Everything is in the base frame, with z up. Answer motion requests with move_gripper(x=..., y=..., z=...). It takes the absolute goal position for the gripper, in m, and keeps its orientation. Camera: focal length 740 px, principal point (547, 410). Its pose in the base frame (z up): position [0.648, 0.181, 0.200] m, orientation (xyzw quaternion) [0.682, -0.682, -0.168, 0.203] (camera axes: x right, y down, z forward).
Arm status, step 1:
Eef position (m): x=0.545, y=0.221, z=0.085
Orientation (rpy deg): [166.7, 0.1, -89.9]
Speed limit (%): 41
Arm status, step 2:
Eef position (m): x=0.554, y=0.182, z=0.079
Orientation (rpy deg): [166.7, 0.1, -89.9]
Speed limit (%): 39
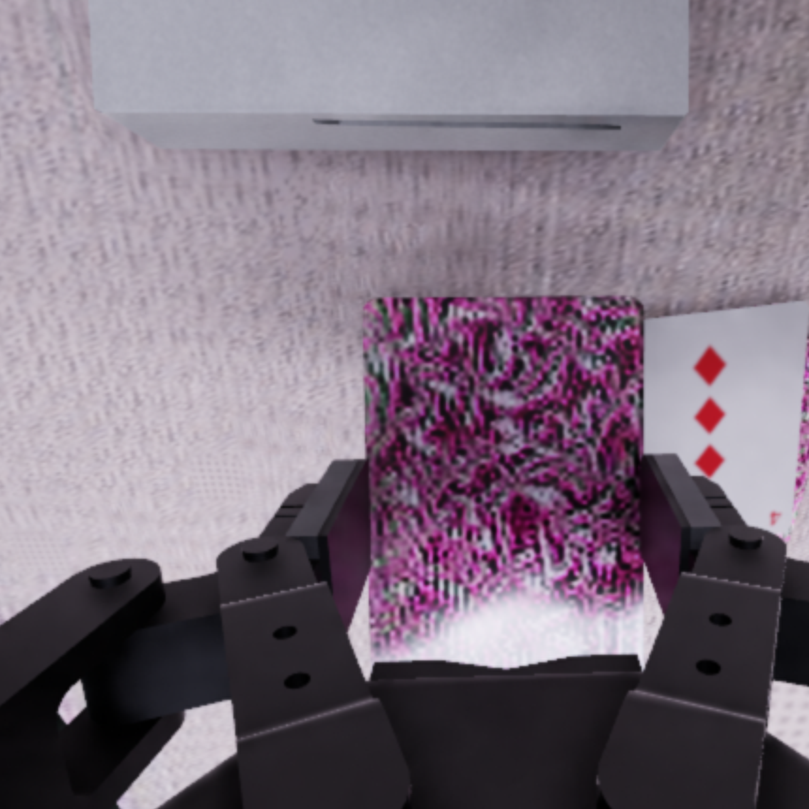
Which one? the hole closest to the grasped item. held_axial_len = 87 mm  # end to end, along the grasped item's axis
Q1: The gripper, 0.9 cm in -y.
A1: move_gripper(x=0.554, y=0.173, z=0.079)

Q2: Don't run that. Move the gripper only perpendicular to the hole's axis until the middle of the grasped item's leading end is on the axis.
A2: move_gripper(x=0.555, y=0.188, z=0.082)
